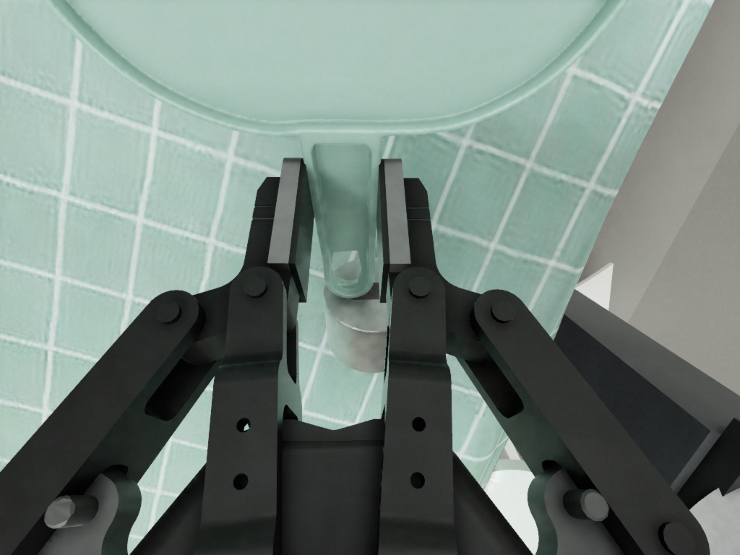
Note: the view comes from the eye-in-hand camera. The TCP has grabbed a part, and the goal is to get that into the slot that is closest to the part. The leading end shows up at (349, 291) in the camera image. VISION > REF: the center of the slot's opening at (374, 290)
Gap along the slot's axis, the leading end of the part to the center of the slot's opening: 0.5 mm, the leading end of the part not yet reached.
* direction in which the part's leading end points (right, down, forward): [-0.01, 0.58, 0.81]
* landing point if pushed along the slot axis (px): (349, 292)
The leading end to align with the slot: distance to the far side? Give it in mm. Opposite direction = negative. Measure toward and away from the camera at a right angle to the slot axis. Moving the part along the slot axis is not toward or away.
+1
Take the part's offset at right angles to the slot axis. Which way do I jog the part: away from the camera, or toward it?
away
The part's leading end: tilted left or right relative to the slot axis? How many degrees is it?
right, 1 degree
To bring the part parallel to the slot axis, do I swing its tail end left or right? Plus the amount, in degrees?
right, 1 degree
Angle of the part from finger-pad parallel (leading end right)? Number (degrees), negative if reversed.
0
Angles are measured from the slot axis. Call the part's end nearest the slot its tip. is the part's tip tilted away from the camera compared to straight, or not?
yes
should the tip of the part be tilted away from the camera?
no
